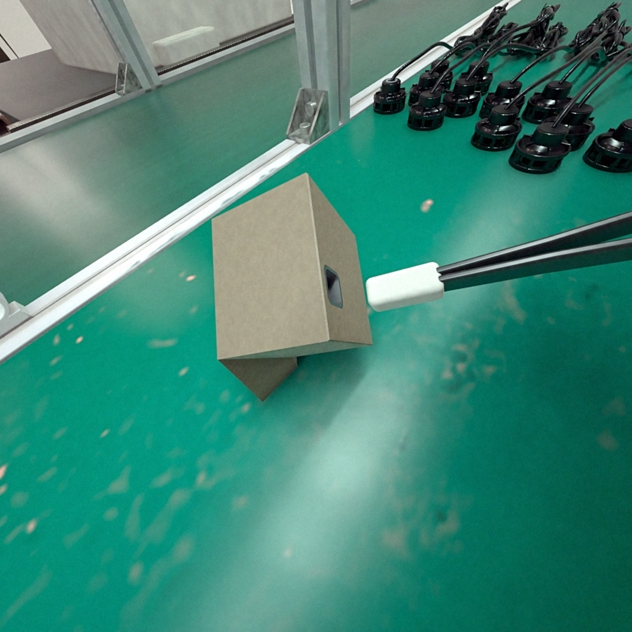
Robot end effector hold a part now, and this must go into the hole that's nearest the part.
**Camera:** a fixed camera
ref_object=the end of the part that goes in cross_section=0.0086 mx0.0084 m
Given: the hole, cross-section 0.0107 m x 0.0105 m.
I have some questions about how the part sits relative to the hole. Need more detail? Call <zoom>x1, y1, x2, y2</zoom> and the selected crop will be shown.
<zoom>310, 190, 500, 380</zoom>
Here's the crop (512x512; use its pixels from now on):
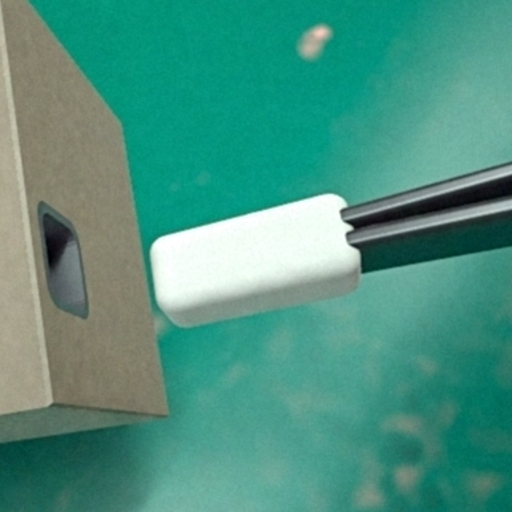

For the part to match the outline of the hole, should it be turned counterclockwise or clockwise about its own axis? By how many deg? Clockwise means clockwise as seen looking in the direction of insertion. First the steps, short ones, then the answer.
Across its leading end, its midline runs from (155, 251) to (165, 323)
Matched to the hole, that would run from (153, 249) to (166, 324)
So it's rolled about 8° clockwise
So: 8 degrees counterclockwise

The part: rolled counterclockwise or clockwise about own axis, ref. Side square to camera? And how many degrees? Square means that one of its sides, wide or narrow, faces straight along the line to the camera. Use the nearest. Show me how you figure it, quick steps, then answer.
Across its leading end, its midline runs from (155, 251) to (165, 323)
Square to the camera, that would run from (151, 248) to (168, 324)
So it's rolled about 22° clockwise
So: 22 degrees clockwise

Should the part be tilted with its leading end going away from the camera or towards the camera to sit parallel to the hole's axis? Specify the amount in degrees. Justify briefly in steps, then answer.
If it were straight, the part would be seen about 78° from end-on
It's seen about 79° from end-on
Its back end leans 79 - 78 = 1° away from the camera, so its leading end points towards the camera
So: 1 degree away

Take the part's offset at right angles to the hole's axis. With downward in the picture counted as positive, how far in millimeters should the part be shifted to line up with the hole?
-5.2 mm

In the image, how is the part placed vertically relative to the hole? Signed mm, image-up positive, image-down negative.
-5.2 mm

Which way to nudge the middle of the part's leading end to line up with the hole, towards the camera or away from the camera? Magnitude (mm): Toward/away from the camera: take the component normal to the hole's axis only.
3.9 mm away
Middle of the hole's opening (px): (64, 262)
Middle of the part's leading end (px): (160, 286)
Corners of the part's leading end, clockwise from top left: (144, 236), (165, 265), (175, 333), (154, 311)
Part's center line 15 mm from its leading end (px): (310, 252)
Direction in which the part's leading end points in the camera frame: [-0.89, 0.19, 0.41]
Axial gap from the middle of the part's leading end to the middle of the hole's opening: 11.2 mm
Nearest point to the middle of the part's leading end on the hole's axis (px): (156, 238)
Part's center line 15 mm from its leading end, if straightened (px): (309, 251)
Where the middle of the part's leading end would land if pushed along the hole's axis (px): (64, 308)
